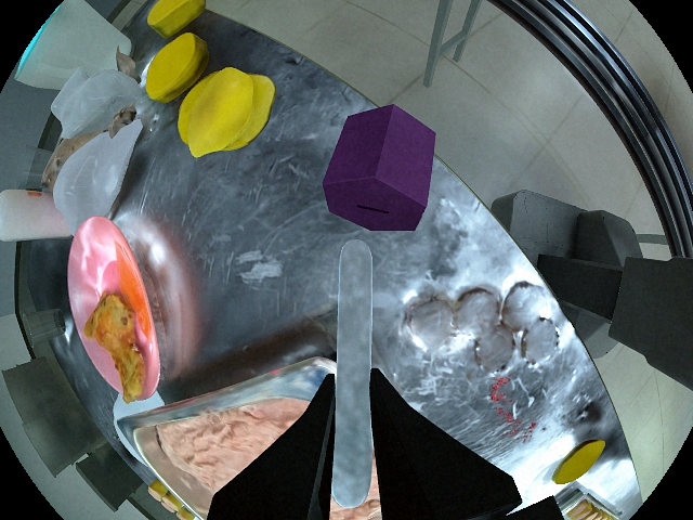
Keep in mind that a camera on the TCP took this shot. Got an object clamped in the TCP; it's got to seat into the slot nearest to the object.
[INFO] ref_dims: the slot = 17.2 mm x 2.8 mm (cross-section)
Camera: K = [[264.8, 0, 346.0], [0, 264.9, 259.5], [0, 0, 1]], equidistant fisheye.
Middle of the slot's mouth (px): (372, 209)
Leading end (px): (356, 239)
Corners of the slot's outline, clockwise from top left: (356, 204), (389, 211), (388, 214), (356, 207)
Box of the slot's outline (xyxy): [356, 204, 389, 214]
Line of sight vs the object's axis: 67°
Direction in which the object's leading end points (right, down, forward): [0.03, -0.95, 0.31]
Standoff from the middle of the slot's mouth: 17.2 mm
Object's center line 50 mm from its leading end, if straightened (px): (328, 340)
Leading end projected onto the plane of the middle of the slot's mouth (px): (364, 209)

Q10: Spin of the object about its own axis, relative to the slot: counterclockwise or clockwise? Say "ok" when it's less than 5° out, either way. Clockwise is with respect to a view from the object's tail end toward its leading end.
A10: ok

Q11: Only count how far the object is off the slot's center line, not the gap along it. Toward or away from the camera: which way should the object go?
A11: Toward the camera

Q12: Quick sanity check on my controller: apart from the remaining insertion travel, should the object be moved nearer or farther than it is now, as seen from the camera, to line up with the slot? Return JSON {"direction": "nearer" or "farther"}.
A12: {"direction": "nearer"}

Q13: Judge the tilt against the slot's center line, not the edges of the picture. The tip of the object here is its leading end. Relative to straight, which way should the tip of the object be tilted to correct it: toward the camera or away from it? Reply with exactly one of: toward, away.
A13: toward

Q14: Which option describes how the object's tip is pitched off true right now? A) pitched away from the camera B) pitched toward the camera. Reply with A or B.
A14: A

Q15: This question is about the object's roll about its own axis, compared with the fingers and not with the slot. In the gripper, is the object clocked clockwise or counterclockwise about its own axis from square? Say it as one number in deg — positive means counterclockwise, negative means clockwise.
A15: 2
